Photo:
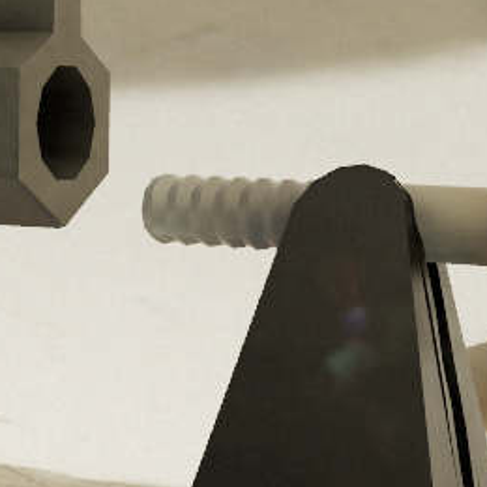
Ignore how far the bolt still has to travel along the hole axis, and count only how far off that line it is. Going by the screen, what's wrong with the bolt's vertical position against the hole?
It's low

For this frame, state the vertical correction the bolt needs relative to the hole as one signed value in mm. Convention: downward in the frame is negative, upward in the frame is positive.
+6 mm

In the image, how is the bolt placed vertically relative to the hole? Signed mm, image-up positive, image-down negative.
-6 mm

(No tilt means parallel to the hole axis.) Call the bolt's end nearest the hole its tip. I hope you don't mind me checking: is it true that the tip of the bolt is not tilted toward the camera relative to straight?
Yes

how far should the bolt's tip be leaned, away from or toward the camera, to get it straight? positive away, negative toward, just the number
-4°

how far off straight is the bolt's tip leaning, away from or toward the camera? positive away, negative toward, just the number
+4°
